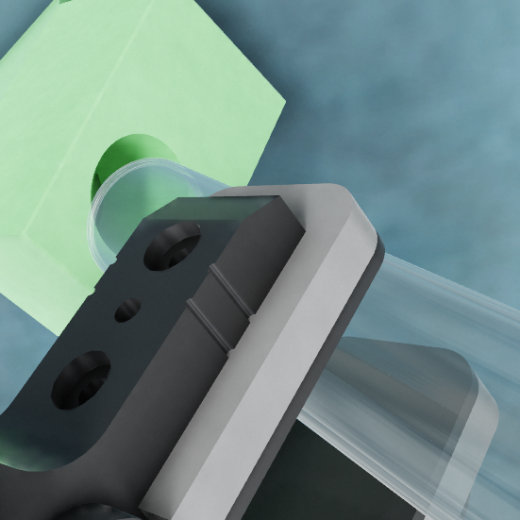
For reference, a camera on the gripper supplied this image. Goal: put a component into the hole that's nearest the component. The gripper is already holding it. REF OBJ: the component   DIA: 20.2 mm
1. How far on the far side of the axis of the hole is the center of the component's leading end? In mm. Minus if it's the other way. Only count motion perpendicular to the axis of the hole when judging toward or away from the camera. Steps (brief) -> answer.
Leading end at (146, 221), hole at (141, 198)
Gap along the axis ≈ 8.2 mm
Pushed straight in, it lands at (111, 221)
Its miss has a component of 30.3 px toward the camera
Scale that way ≈ 4.76 px/mm
Offset = 30.3 / 4.76 = 6.4 mm
So: -6.4

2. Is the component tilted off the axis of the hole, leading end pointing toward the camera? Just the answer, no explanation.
No

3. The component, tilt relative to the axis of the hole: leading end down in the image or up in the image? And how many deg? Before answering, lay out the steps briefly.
Leading end at (146, 221)
50 mm back along its center line: (363, 348)
If it were straight, that would be at (452, 223)
The difference has a component of 120.5 px down in the image
At about 9.45 px/mm, that's 120.5 / 9.45 = 12.8 mm
Its rear end leans asin(12.8 / 50) = 15° that way, so its leading end points up in the image
So: 15 deg up
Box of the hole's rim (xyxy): [90, 133, 188, 263]
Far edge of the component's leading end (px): (203, 224)
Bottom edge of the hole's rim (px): (142, 263)
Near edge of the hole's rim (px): (90, 198)
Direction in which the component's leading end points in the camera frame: [-0.35, -0.21, 0.92]
